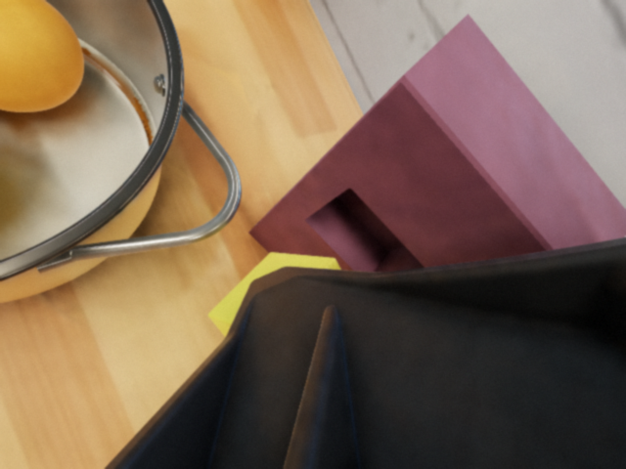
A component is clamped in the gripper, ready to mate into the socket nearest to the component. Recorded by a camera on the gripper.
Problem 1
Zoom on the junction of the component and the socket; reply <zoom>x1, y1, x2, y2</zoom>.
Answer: <zoom>260, 130, 560, 430</zoom>
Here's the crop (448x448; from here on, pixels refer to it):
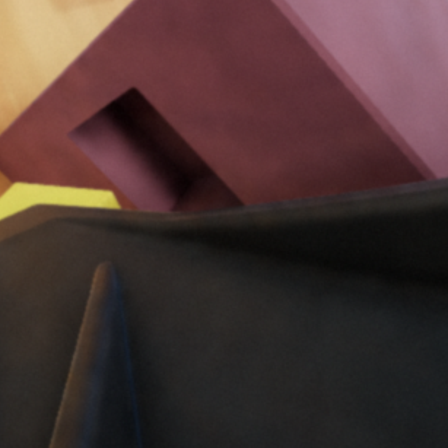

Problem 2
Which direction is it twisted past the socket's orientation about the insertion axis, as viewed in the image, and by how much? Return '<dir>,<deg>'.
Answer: clockwise,24

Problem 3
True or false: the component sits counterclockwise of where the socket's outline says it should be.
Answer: False.

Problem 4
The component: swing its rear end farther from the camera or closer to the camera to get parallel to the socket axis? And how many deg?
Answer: farther, 6 degrees

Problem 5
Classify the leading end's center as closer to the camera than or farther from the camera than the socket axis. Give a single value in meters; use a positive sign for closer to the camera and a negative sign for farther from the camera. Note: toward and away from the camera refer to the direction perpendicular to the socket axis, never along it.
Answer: -0.0078

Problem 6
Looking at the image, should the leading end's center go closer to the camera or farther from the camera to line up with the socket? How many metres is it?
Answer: closer, 0.0078 m

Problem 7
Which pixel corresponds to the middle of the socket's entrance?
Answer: [147, 167]

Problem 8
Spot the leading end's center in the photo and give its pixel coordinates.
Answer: [89, 238]

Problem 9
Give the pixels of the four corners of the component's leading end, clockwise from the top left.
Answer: [15, 181], [113, 189], [170, 299], [72, 273]

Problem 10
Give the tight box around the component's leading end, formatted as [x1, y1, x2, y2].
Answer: [15, 181, 170, 299]

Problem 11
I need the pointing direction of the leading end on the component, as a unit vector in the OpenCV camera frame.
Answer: [0.58, -0.61, 0.54]

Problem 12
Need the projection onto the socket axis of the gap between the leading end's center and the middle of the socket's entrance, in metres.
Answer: 0.0178 m

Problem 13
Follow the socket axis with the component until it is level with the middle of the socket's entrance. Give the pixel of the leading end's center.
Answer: [135, 180]
